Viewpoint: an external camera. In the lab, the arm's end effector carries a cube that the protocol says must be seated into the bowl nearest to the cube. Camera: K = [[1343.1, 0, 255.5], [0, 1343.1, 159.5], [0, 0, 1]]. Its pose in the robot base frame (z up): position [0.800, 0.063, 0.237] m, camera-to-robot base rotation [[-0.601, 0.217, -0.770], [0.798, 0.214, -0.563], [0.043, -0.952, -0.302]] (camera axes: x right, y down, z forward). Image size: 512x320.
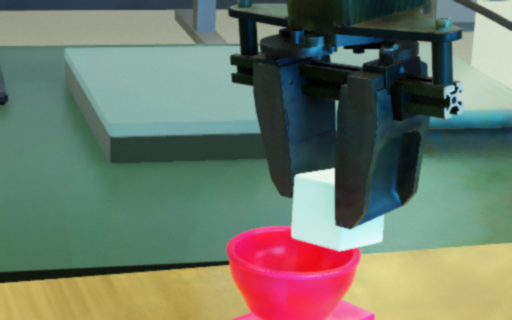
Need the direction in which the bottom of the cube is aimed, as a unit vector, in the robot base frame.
[0.10, 0.07, -0.99]
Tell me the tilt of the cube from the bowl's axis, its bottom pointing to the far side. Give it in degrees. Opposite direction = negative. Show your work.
If it were straight, the cube would be seen about 69° from end-on
It's seen about 76° from end-on
Its top leans 76 - 69 = 7° to the far side, so its bottom points to the near side
Final answer: -7
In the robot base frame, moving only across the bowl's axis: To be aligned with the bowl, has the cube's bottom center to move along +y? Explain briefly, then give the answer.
Move right ≈ -14.8 mm, along [-0.55, 0.84, 0.00]
Move to the far side ≈ -2.1 mm, along [-0.84, -0.55, 0.00]
y: -14.8 × 0.84 + -2.1 × -0.55 = -11.3 mm
Final answer: No
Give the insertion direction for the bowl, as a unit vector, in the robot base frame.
[0.00, 0.00, -1.00]
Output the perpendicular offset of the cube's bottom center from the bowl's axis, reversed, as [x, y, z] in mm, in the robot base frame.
[9.9, -11.3, 0.0]
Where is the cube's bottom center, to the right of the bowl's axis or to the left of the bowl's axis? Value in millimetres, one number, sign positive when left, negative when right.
-14.8
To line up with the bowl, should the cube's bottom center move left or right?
Left
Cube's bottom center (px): (336, 240)
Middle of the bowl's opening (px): (293, 249)
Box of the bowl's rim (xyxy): [234, 228, 353, 272]
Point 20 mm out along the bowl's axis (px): (296, 195)
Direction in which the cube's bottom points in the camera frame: [-0.05, 0.98, 0.18]
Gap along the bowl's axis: 3.4 mm
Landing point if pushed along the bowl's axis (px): (336, 249)
